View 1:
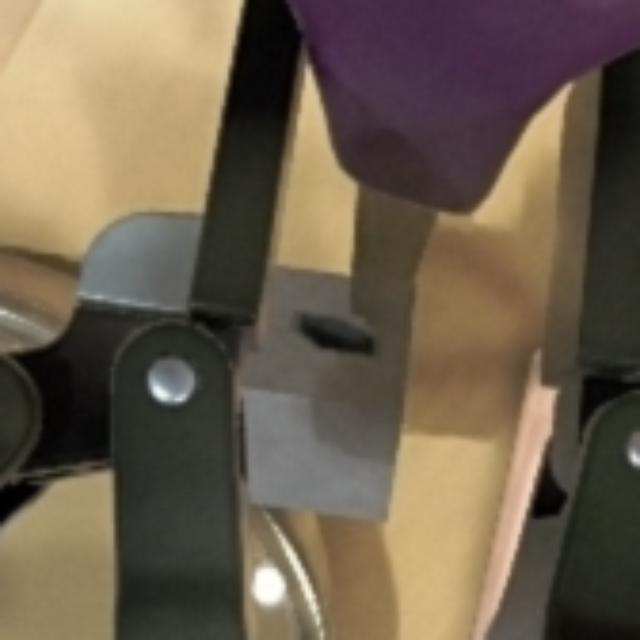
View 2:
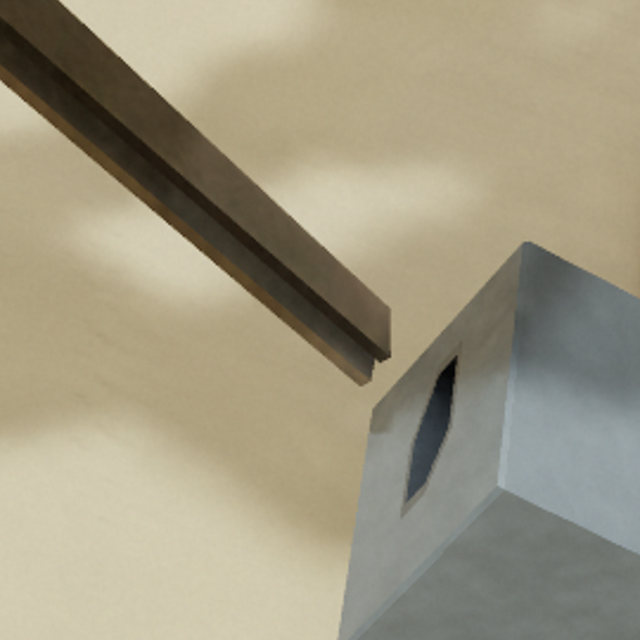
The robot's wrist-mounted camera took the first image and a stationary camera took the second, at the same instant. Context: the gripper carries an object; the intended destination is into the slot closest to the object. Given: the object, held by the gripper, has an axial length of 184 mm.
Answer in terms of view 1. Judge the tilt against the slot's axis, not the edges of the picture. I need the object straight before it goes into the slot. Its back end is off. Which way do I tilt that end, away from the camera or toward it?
Away from the camera.
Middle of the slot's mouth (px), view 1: [336, 334]
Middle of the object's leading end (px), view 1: [373, 319]
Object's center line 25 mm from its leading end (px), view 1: [380, 274]
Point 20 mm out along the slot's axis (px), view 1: [340, 271]
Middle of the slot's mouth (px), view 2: [432, 428]
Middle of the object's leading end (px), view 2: [382, 353]
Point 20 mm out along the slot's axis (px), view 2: [252, 341]
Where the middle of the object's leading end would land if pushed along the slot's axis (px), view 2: [437, 380]
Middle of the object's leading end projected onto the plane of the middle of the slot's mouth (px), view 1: [371, 338]
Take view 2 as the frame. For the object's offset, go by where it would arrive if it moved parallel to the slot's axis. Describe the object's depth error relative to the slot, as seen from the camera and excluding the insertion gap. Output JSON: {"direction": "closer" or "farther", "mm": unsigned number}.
{"direction": "farther", "mm": 5.0}
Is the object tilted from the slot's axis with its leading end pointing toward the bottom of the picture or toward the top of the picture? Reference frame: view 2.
Down
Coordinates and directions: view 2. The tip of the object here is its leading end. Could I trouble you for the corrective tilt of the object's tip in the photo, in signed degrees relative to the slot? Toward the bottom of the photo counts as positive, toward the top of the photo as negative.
-13.1°
